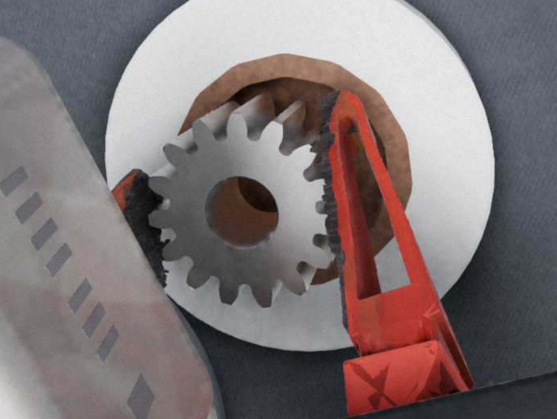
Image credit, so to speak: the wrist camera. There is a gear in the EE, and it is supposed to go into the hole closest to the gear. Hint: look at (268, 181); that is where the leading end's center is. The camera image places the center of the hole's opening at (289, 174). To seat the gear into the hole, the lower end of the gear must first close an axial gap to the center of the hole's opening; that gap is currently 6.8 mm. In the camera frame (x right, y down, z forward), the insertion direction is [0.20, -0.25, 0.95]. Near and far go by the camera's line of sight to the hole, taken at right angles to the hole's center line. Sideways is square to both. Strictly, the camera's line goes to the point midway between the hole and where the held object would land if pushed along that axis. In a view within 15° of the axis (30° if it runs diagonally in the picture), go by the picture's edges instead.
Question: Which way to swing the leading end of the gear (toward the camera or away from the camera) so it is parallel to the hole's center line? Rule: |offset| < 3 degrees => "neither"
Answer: neither
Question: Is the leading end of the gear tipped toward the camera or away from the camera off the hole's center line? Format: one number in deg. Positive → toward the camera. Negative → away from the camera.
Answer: -1
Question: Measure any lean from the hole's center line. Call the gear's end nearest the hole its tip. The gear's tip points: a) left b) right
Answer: b
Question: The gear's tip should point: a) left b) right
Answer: a
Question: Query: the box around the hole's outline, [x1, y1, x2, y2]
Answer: [195, 77, 387, 264]
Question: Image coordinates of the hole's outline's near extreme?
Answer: (340, 91)
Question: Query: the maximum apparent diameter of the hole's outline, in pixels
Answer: 196 px
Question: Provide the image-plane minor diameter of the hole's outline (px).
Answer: 184 px
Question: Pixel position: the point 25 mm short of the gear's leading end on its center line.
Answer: (241, 212)
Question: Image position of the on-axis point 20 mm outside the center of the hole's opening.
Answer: (274, 200)
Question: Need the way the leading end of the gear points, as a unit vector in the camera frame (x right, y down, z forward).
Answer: [0.23, -0.22, 0.95]
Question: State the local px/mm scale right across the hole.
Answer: 4.1
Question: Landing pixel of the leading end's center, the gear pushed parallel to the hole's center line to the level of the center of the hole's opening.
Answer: (274, 173)
